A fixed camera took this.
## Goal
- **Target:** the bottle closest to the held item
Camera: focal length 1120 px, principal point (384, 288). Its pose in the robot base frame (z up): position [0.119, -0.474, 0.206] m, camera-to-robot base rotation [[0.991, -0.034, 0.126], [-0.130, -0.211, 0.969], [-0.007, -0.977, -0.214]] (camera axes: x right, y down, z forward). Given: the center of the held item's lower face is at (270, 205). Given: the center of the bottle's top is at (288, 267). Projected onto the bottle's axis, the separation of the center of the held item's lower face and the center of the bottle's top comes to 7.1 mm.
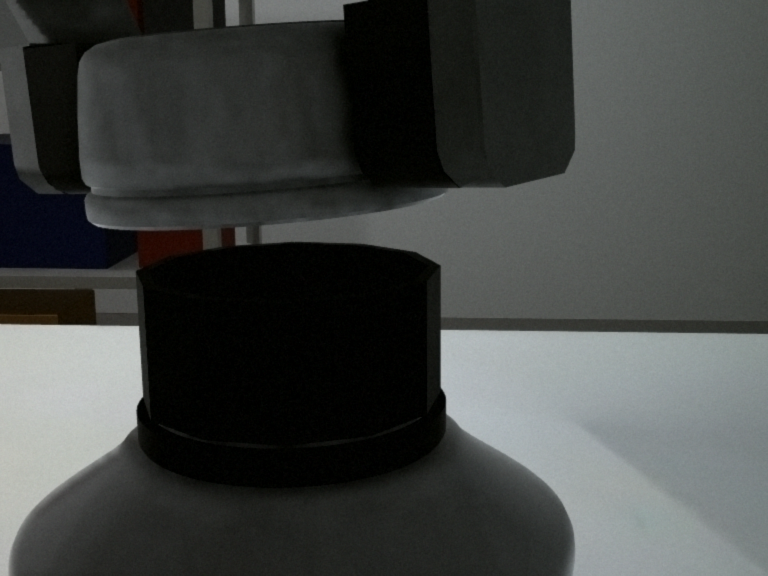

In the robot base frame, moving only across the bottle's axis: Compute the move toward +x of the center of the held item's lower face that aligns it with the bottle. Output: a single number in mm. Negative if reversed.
2
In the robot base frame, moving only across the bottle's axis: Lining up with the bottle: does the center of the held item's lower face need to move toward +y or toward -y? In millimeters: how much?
0 mm
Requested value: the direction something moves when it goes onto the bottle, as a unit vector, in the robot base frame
[0.00, 0.00, -1.00]
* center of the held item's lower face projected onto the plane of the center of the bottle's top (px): (272, 267)
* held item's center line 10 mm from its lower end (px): (262, 115)
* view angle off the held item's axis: 85°
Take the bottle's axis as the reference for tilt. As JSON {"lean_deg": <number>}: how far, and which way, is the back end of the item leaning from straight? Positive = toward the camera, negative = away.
{"lean_deg": -3}
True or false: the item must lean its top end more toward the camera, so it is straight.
True
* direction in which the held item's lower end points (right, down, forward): [0.07, 0.98, 0.17]
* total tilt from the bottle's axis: 4°
